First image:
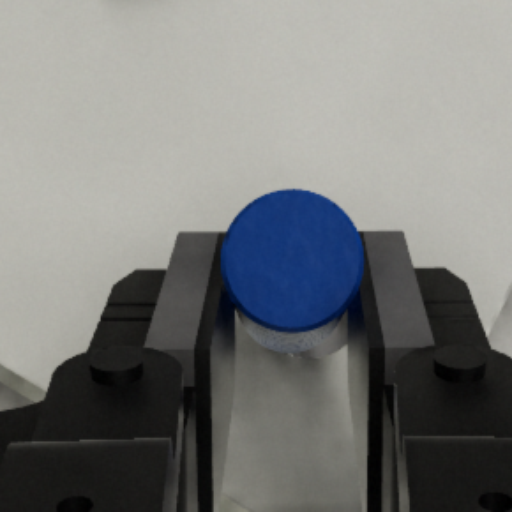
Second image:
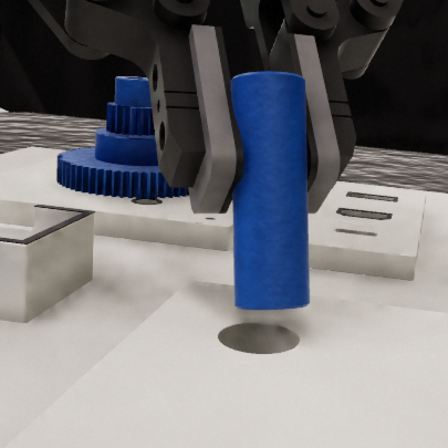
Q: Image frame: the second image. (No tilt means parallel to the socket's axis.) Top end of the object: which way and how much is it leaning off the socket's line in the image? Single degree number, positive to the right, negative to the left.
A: -5°

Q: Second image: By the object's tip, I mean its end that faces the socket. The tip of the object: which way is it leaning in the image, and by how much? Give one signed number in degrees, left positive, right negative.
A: -5°

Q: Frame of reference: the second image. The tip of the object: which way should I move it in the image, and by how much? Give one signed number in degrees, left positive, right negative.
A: 5°

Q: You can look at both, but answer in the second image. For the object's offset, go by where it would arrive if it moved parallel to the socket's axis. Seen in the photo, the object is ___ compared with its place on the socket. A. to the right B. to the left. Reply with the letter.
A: A

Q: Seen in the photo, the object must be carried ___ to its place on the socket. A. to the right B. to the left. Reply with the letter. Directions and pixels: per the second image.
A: B

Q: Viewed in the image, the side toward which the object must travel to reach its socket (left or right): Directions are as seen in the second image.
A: Left

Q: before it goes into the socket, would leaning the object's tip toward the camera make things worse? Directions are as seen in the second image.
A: yes

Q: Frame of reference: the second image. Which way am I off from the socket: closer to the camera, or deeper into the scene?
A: Deeper into the scene.
